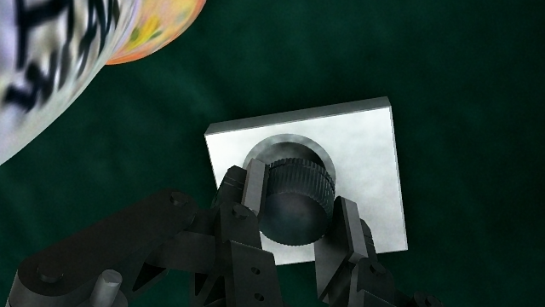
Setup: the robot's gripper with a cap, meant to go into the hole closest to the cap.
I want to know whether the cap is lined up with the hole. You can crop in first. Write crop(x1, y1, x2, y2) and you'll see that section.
crop(230, 100, 390, 260)
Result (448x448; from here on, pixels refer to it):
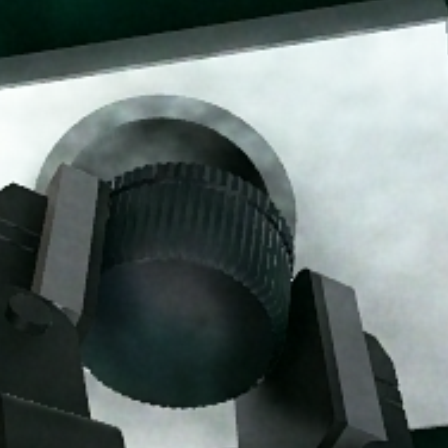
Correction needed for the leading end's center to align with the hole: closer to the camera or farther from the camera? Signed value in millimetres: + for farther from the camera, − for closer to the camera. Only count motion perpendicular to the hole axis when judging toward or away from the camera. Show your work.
Leading end at (184, 248), hole at (163, 219)
Gap along the axis ≈ 9.7 mm
Pushed straight in, it lands at (187, 220)
Its miss has a component of 2.3 px closer to the camera
Scale that way ≈ 6.47 px/mm
Offset = 2.3 / 6.47 = 0.4 mm
=> 0.4
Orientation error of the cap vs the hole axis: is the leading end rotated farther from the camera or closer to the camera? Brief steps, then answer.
If it were straight, the cap would be seen about 25° from end-on
It's seen about 41° from end-on
Its back end leans 41 - 25 = 16° farther from the camera, so its leading end points closer to the camera
=> Closer
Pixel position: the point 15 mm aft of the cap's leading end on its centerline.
(172, 324)
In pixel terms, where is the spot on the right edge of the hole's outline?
(271, 232)
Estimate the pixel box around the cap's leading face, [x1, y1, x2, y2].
[75, 161, 294, 329]
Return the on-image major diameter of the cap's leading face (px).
221 px
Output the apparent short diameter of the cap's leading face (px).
166 px
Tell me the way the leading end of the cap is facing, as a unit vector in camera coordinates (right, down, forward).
[0.13, -0.60, 0.79]
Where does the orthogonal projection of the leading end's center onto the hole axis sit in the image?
(159, 248)
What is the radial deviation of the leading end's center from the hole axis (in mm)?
3.4 mm
